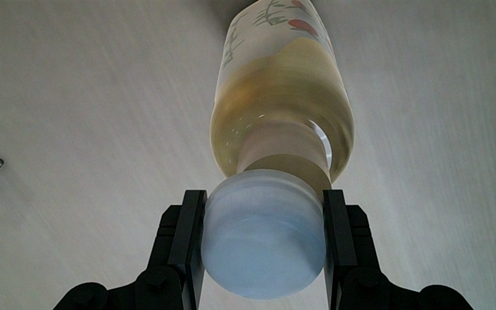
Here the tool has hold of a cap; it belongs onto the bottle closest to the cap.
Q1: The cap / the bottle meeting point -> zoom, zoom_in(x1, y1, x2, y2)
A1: zoom_in(170, 70, 410, 310)
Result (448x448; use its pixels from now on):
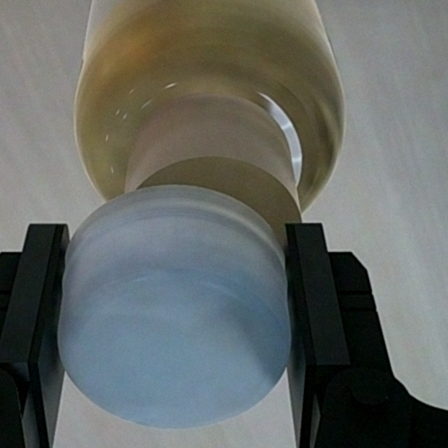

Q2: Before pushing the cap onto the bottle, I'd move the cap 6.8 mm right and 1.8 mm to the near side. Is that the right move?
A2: No. Tilt the cap's tail end 2.8° to the near side, pivoting on its leading end. Then make that move, and push it straight on.

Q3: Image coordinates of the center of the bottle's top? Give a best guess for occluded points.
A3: (210, 234)

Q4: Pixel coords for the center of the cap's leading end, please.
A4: (174, 274)

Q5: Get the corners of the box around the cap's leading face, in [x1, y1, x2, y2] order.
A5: [64, 183, 286, 353]

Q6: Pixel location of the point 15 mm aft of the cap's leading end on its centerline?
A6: (173, 331)

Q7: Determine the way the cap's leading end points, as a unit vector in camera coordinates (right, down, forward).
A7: [0.03, -0.56, 0.83]

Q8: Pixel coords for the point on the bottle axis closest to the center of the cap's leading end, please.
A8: (211, 267)

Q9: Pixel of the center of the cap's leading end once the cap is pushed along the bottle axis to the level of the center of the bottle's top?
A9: (175, 241)

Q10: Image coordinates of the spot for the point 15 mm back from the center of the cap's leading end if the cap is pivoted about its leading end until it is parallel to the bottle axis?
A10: (172, 328)

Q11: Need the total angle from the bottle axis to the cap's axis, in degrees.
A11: 2.9°
